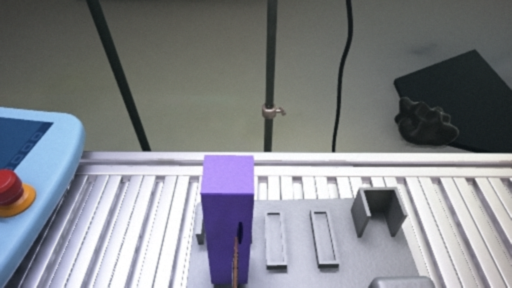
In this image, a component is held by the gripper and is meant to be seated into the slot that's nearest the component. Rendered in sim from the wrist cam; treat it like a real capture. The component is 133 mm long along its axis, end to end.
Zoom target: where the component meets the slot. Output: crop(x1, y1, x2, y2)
crop(160, 158, 290, 288)
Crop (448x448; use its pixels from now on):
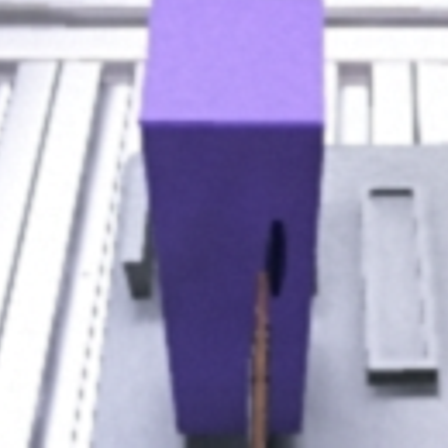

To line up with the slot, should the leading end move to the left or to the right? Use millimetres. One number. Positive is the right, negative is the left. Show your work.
Leading end at [261, 335], slot at [275, 260]
Gap along the axis ≈ 16.9 mm
Pushed straight in, it lands at [263, 253]
Its miss has a component of 12.7 px to the left
Scale that way ≈ 5.03 px/mm
Offset = 12.7 / 5.03 = 2.5 mm
=> 2.5

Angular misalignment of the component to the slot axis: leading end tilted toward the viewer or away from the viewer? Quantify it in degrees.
21 degrees away

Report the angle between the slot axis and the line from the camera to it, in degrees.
61

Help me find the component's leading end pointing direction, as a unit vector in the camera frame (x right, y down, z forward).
[-0.04, -0.43, 0.90]

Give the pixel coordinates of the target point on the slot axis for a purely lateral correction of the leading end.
[275, 341]
